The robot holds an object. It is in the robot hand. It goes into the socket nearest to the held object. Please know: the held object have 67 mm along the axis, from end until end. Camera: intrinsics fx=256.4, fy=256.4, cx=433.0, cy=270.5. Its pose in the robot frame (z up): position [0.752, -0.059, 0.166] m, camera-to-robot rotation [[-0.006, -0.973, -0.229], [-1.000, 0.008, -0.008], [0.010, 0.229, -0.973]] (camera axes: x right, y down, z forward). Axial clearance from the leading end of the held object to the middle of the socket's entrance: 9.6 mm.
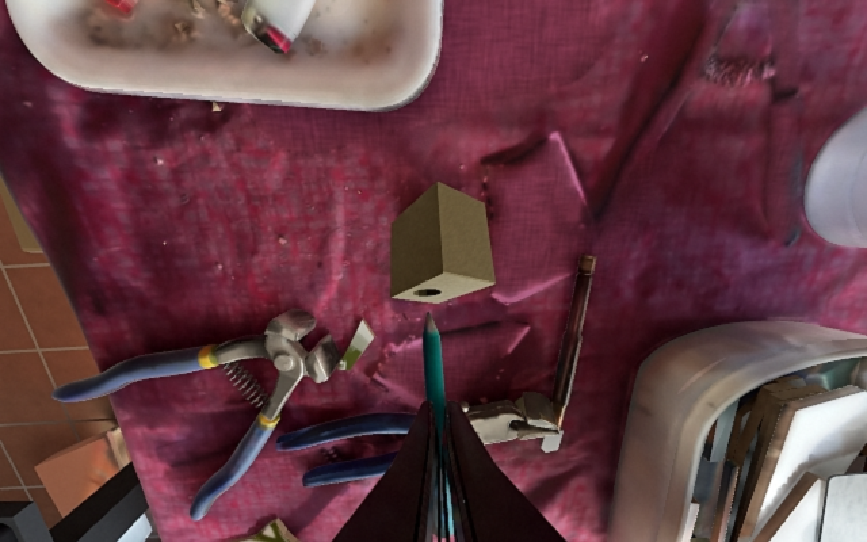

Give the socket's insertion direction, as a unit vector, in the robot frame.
[0.84, 0.04, -0.55]
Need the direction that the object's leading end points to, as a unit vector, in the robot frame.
[0.86, 0.06, -0.50]
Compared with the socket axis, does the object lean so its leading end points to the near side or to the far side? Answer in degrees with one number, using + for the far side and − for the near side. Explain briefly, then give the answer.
Leading end at x=428, y=311
50 mm back along its center line: x=438, y=464
If it were straight, that would be at x=435, y=468
The difference has a component of 3.1 px to the far side
At about 1.16 px/mm, that's 3.1 / 1.16 = 2.7 mm
Its tail end leans asin(2.7 / 50) = 3° that way, so its leading end points to the near side
Final answer: -3
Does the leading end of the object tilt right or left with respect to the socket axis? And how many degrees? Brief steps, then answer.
Leading end at x=428, y=311
50 mm back along its center line: x=438, y=464
If it were straight, that would be at x=435, y=468
The difference has a component of 3.7 px right
At about 3.1 px/mm, that's 3.7 / 3.1 = 1.2 mm
Its tail end leans asin(1.2 / 50) = 1° that way, so its leading end points left
Final answer: Left, 1°
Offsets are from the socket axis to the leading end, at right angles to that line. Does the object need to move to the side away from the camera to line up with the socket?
Yes
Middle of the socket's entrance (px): x=427, y=292
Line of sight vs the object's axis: 82°
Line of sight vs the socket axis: 75°
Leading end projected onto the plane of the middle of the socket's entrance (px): x=427, y=287
